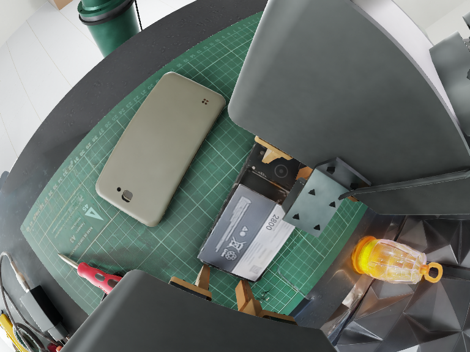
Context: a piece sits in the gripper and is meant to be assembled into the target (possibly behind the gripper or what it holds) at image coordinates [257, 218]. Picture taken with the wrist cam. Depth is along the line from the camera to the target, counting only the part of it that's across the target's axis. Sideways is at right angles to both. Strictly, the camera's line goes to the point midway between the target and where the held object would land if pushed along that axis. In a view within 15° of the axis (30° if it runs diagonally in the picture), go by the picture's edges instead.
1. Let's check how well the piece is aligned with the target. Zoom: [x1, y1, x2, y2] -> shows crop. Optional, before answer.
[130, 150, 330, 350]
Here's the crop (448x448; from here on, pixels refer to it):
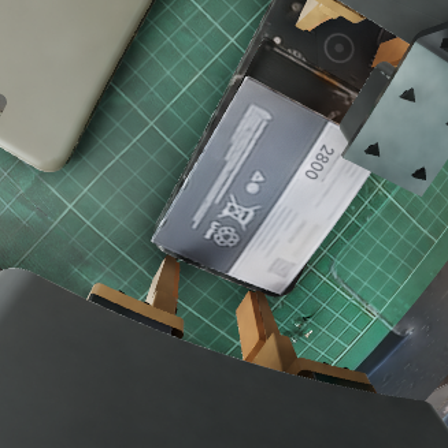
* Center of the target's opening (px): [285, 153]
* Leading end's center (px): [265, 196]
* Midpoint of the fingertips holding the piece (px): [209, 288]
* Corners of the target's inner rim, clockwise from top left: [264, 35], [381, 101], [303, 263], [175, 207]
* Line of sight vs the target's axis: 18 degrees
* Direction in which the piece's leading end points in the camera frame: [0.00, -0.18, 0.98]
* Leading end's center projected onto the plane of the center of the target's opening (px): [254, 188]

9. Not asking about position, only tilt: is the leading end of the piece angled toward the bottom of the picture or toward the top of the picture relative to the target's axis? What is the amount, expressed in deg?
20 degrees up

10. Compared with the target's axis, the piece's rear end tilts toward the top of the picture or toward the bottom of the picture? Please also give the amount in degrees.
20 degrees down

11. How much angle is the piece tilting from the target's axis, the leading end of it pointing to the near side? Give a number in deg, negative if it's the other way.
-1

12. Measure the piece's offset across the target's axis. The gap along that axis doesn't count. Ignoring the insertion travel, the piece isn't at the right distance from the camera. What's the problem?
It's too close to the camera.
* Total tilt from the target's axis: 20 degrees
